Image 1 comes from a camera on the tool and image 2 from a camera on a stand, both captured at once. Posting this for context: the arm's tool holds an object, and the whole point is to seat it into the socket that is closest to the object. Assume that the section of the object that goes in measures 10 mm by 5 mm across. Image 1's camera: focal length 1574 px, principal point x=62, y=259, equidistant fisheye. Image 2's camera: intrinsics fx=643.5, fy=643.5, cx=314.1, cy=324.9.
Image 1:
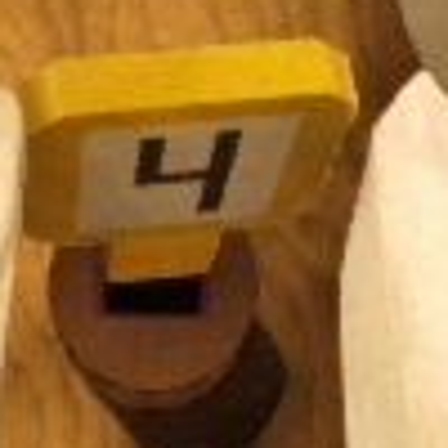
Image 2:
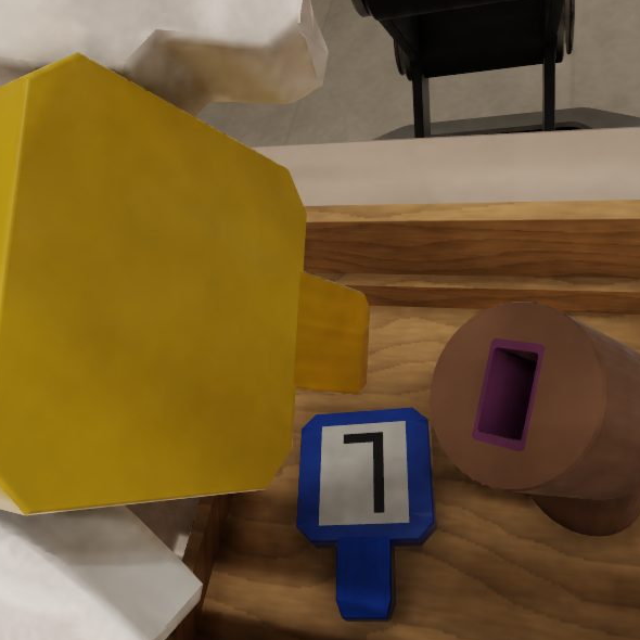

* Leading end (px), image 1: x=152, y=264
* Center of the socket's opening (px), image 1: x=152, y=286
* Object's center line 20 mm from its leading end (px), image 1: x=171, y=179
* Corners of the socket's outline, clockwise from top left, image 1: x=104, y=257, x=202, y=260, x=201, y=314, x=102, y=311
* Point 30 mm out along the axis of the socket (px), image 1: x=157, y=237
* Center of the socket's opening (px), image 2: x=507, y=392
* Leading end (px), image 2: x=356, y=346
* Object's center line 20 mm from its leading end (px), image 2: x=222, y=317
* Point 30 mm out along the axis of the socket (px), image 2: x=350, y=345
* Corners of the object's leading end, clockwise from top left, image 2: x=342, y=303, x=375, y=302, x=371, y=391, x=337, y=389
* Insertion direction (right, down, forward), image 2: [0.71, 0.22, 0.67]
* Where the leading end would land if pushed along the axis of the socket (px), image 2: x=493, y=387
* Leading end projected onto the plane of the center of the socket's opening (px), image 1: x=149, y=303
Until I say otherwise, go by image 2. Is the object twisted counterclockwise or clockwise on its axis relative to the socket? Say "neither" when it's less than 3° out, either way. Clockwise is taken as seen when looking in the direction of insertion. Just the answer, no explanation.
Counterclockwise
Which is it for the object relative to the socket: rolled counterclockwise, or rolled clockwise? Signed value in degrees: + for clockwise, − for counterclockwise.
-9
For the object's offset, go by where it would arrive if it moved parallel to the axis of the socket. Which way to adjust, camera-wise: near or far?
Near.
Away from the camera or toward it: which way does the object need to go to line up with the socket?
toward
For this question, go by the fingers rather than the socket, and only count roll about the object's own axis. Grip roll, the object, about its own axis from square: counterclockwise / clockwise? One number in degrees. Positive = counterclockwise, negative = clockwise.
+10
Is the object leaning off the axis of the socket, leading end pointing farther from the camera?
Yes
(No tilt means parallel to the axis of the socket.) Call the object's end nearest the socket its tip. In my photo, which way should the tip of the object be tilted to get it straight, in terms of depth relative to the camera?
Toward the camera
